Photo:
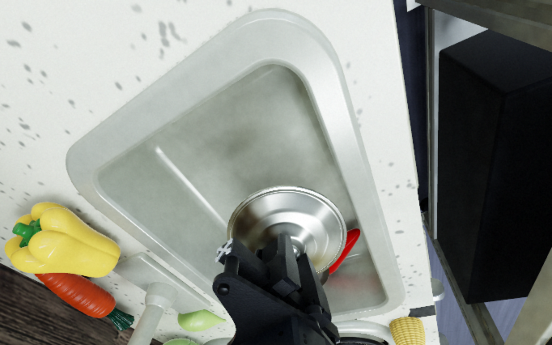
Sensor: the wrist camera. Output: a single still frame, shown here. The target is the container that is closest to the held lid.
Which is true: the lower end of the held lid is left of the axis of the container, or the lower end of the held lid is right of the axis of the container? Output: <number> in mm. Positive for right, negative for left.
11.7

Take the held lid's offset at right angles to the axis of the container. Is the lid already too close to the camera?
Yes

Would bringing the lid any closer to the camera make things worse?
Yes

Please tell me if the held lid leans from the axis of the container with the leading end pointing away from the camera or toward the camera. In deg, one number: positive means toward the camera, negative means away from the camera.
-7

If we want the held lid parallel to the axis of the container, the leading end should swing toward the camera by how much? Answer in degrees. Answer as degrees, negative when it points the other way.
7

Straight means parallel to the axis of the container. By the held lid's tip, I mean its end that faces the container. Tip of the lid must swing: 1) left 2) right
2

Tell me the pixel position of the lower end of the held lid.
(286, 239)

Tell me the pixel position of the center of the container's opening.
(270, 257)

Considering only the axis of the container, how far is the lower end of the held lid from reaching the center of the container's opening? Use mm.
6.1 mm

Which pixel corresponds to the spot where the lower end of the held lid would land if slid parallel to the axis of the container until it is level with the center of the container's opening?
(287, 234)
